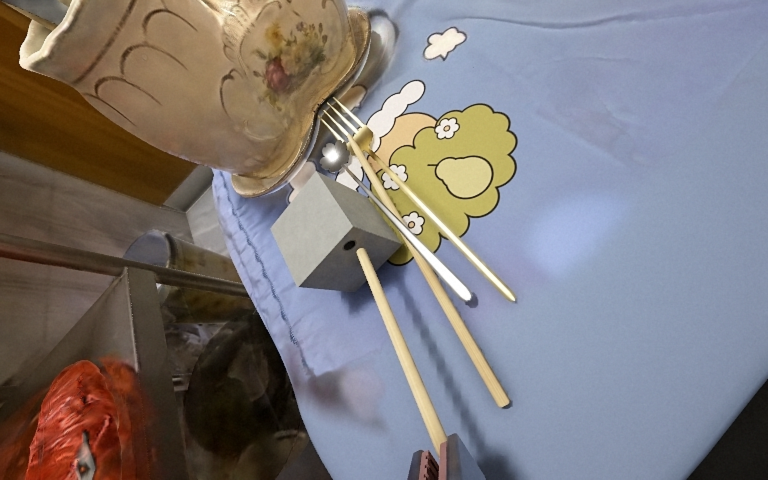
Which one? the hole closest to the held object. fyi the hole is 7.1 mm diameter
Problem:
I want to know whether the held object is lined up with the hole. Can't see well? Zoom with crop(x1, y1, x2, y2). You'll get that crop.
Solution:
crop(300, 200, 400, 300)
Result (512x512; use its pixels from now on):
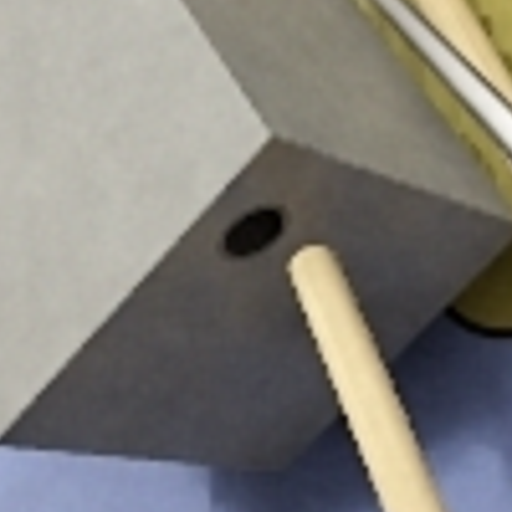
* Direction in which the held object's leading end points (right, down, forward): [-0.37, -0.76, 0.53]
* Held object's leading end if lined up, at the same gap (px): [266, 252]
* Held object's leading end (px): [309, 256]
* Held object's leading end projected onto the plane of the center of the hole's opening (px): [296, 236]
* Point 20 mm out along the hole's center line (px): [340, 371]
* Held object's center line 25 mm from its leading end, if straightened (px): [421, 430]
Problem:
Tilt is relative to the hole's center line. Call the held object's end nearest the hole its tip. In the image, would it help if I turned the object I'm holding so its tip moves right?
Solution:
No
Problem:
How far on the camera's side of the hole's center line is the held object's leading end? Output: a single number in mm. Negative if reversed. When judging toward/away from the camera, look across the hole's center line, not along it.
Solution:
-5.3
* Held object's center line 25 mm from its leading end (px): [388, 446]
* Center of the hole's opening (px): [254, 233]
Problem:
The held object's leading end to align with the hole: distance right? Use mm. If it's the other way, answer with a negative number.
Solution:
-3.7
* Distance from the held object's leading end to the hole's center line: 6.5 mm
